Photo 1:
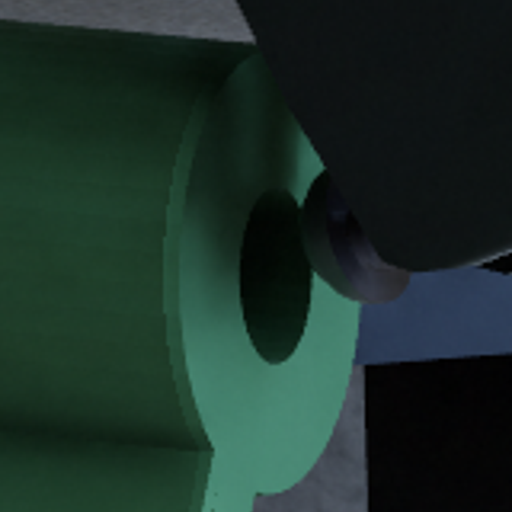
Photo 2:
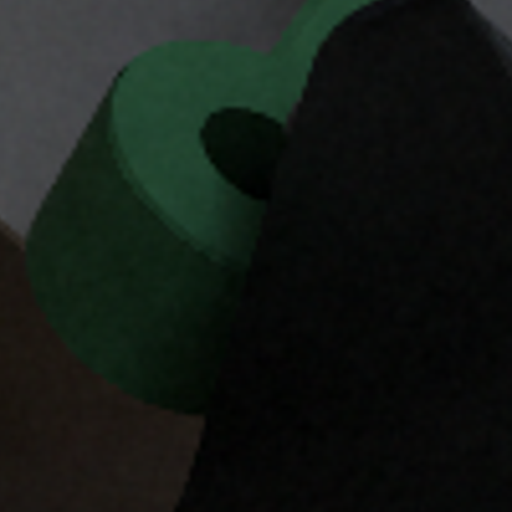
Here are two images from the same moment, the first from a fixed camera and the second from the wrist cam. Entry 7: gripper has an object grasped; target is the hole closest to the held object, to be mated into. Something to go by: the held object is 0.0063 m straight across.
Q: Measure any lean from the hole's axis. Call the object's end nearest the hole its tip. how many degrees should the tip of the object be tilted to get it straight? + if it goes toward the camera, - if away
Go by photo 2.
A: +6°
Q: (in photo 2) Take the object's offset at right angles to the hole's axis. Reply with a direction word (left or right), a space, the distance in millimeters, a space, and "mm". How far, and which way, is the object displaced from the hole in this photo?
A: right 2.5 mm
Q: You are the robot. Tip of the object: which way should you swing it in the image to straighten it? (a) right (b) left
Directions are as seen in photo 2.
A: a
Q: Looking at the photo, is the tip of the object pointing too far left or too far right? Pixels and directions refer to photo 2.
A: It's pointing too far left.
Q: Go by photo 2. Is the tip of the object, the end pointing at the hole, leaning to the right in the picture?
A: No
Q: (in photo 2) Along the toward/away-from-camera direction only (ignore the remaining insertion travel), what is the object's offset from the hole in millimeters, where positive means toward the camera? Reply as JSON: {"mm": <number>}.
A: {"mm": 0.9}
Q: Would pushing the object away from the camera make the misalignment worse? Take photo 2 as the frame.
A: No
